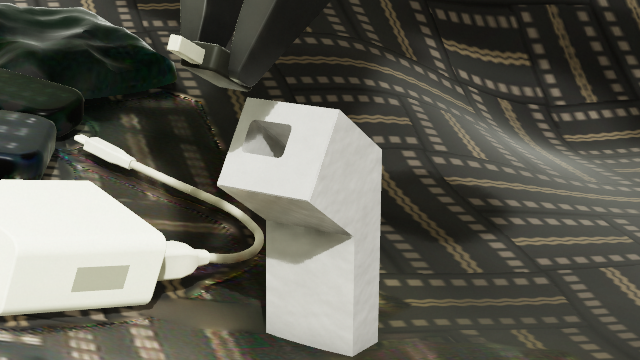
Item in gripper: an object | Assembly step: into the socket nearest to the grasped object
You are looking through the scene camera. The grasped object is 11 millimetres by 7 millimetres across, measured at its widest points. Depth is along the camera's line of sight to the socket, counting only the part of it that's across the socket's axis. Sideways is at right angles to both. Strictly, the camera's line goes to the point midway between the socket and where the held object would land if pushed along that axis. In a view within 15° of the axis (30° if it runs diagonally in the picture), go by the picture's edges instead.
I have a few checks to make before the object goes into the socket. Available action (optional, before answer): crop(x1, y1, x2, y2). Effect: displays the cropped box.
crop(140, 0, 370, 230)
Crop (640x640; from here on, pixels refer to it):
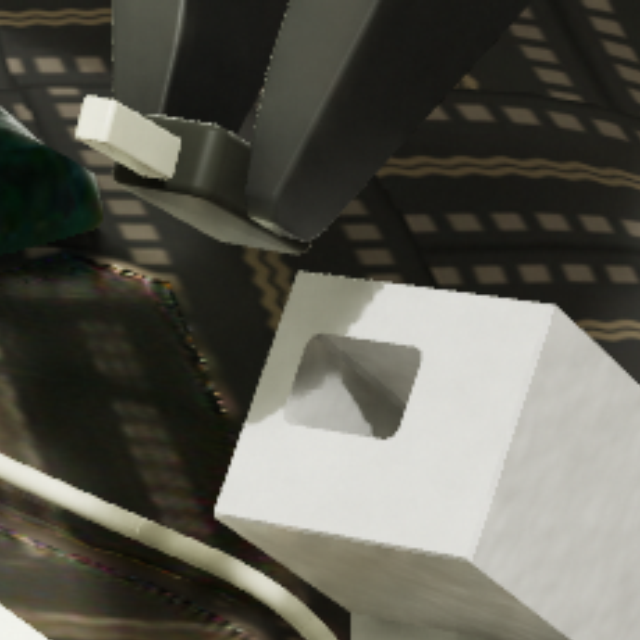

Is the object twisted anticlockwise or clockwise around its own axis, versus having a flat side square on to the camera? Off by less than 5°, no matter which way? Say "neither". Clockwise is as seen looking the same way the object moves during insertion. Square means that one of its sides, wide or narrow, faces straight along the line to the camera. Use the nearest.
anticlockwise

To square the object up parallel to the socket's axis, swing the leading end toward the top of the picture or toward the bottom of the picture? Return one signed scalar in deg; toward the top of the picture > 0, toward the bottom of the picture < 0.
-5.5

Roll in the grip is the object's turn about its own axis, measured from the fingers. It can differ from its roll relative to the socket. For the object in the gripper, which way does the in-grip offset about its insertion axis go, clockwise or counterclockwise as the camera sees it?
counterclockwise

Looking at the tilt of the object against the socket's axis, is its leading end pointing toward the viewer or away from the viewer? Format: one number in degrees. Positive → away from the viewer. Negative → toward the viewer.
+11.3

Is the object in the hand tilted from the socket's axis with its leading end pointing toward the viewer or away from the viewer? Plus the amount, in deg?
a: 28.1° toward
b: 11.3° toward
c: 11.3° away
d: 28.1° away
c

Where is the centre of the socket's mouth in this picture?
(352, 385)

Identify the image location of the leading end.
(273, 216)

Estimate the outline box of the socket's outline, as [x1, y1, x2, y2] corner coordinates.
[279, 331, 426, 441]

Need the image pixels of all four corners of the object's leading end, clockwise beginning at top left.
(234, 174), (331, 190), (313, 259), (217, 242)

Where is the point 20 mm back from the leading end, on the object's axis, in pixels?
(181, 163)

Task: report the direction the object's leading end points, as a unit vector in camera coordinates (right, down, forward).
[0.37, 0.17, 0.91]

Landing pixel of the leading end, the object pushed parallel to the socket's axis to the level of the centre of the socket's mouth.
(373, 302)

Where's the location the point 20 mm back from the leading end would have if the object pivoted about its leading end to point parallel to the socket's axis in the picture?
(168, 125)
